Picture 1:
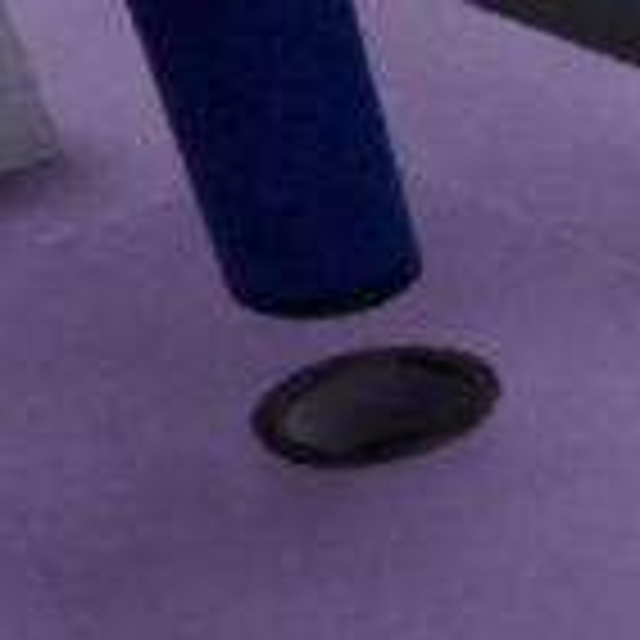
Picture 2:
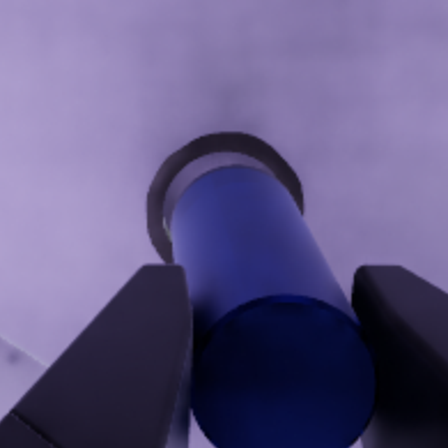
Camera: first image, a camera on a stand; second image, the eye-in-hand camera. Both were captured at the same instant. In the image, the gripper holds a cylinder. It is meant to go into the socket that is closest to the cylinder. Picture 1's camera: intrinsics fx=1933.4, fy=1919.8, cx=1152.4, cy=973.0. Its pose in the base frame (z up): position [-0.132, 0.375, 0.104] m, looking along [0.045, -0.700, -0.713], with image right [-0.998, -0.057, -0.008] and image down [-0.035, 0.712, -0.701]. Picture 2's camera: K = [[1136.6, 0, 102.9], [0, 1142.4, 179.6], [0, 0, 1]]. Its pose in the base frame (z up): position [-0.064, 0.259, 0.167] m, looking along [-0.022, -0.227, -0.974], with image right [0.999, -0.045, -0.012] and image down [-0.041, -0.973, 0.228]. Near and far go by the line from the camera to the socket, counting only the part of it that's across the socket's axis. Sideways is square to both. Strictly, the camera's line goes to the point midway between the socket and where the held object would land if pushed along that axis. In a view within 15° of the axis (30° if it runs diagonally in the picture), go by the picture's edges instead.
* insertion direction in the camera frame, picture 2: [0.01, -0.23, 0.97]
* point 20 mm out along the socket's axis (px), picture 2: (239, 255)
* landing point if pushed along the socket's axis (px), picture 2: (225, 201)
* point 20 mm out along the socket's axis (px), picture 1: (308, 186)
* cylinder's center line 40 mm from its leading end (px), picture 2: (269, 342)
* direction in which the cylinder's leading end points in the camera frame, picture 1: [-0.01, 0.70, 0.71]
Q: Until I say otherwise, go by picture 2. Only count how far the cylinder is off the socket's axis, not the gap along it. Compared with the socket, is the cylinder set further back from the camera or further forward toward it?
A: Further forward
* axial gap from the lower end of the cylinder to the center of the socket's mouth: 13 mm
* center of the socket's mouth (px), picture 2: (224, 212)
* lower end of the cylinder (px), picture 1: (327, 278)
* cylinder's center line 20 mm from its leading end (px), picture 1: (252, 37)
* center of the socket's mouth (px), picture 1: (378, 402)
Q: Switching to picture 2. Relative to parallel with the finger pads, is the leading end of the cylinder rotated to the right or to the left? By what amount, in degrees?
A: right, 0.6°
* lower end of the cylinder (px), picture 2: (234, 226)
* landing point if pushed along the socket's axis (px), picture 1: (370, 411)
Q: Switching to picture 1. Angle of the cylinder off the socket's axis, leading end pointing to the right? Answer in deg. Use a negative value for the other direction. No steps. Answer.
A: -0.9
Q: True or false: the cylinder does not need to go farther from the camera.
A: False
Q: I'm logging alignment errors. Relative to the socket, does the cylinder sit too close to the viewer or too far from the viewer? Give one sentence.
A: It sits too close to the viewer.
